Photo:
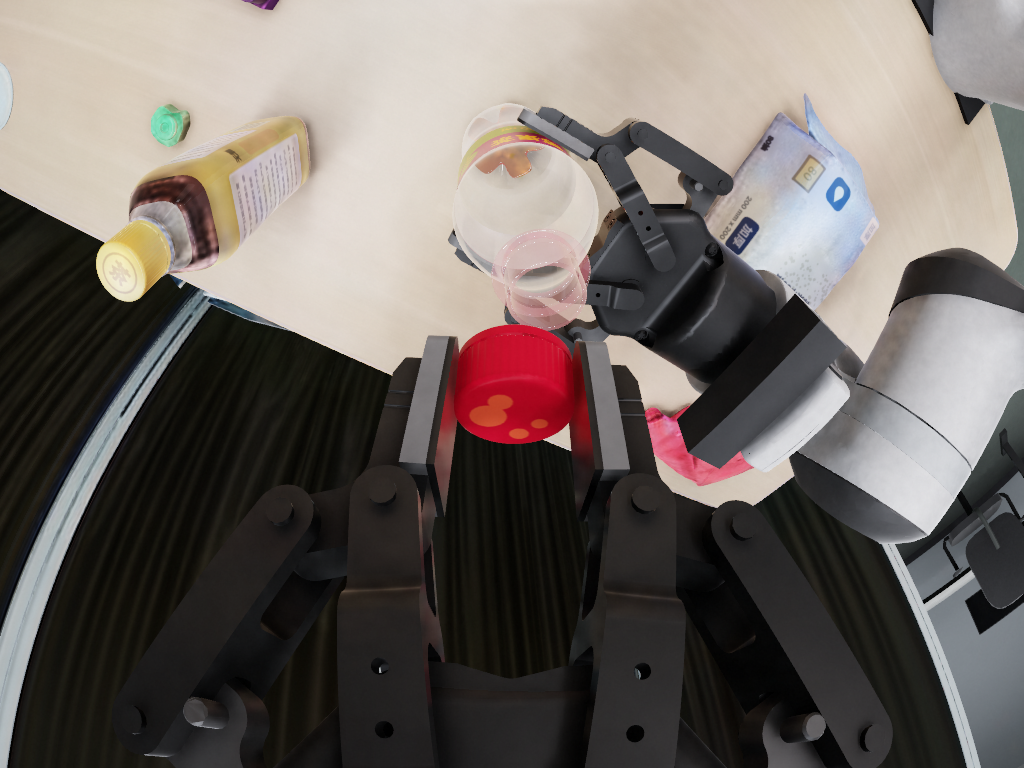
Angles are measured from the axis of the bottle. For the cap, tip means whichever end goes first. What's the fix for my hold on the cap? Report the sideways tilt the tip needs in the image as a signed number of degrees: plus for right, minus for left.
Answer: -7°
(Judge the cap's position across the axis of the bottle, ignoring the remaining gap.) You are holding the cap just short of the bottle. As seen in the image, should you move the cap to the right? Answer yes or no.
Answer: Yes
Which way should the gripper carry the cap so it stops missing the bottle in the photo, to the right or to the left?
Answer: It should carry it to the right.
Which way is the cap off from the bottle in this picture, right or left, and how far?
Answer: Left, 13 mm
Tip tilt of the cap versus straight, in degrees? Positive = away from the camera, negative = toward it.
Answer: -9°
